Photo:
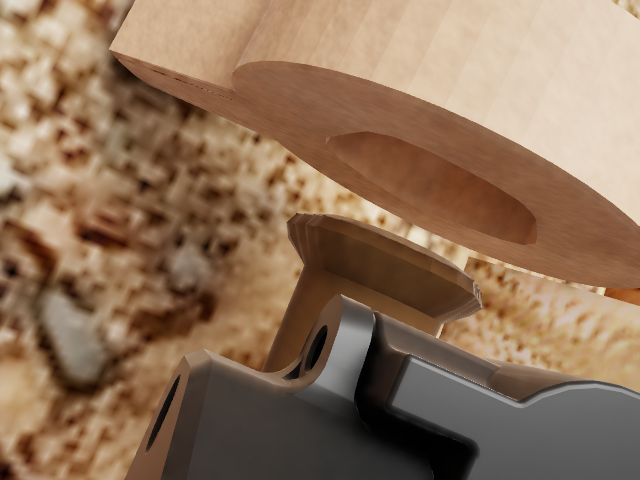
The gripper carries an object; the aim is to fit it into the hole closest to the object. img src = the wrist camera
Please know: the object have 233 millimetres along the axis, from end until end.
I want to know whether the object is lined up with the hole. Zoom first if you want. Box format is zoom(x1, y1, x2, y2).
zoom(220, 0, 610, 390)
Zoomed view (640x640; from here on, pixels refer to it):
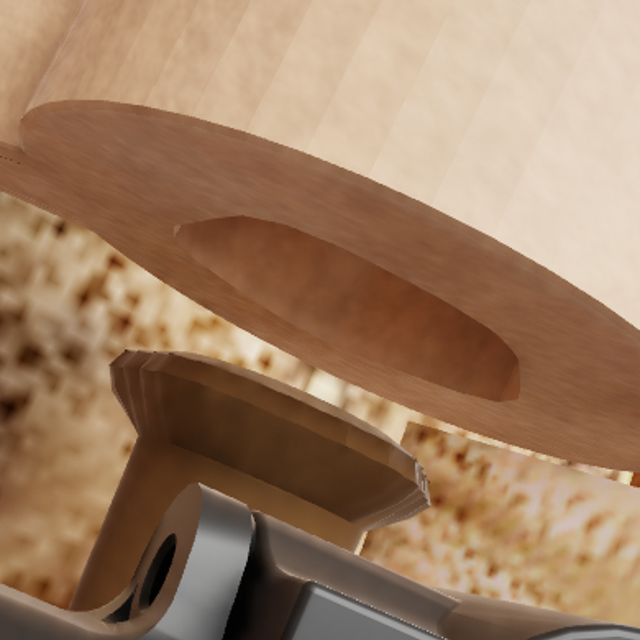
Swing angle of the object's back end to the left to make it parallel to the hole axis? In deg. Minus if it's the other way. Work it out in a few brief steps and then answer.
Leading end at (288, 392)
10 mm back along its center line: (262, 454)
If it were straight, that would be at (259, 452)
The difference has a component of 3.4 px to the right
At about 6.77 px/mm, that's 3.4 / 6.77 = 0.5 mm
Its back end leans asin(0.5 / 10) = 3° that way, so its leading end points to the left
Answer: 3
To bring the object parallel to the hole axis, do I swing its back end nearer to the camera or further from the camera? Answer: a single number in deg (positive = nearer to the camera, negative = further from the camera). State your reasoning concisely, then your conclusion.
If it were straight, the object would be seen about 81° from end-on
It's seen about 82° from end-on
Its back end leans 82 - 81 = 1° further from the camera, so its leading end points nearer to the camera
Answer: 1
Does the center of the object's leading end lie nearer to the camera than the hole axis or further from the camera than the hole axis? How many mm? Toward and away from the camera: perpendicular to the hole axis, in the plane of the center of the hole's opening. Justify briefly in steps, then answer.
Leading end at (288, 392), hole at (349, 310)
Gap along the axis ≈ 13.6 mm
Pushed straight in, it lands at (328, 312)
Its miss has a component of 11.0 px further from the camera
Scale that way ≈ 1.55 px/mm
Offset = 11.0 / 1.55 = 7.1 mm
Answer: 7.1 mm further
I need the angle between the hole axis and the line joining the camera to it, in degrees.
77
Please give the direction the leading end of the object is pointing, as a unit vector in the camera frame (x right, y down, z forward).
[0.40, -0.91, 0.10]
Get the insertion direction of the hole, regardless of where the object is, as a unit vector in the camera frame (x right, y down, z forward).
[0.45, -0.89, 0.11]
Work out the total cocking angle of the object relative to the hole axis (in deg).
3
